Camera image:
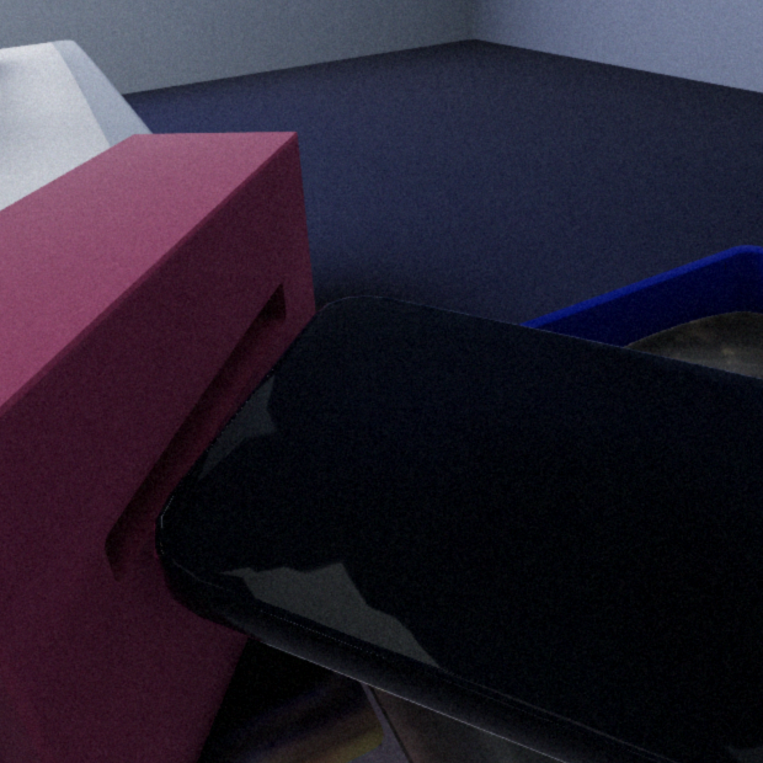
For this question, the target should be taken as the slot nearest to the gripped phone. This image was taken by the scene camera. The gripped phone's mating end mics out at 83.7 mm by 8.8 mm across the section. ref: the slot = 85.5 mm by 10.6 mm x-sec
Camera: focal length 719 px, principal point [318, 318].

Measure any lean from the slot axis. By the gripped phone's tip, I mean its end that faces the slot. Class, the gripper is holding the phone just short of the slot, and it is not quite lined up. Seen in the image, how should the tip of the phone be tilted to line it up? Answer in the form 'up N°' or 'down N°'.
down 10°
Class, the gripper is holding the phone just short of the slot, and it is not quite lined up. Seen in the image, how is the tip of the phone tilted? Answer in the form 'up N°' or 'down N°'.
up 10°
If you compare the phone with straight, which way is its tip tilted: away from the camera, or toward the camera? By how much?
Away from the camera, 2 degrees
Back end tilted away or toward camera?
toward
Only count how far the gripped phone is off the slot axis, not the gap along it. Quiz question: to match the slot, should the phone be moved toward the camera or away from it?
Away from it
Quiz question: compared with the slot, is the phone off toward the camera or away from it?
Toward it
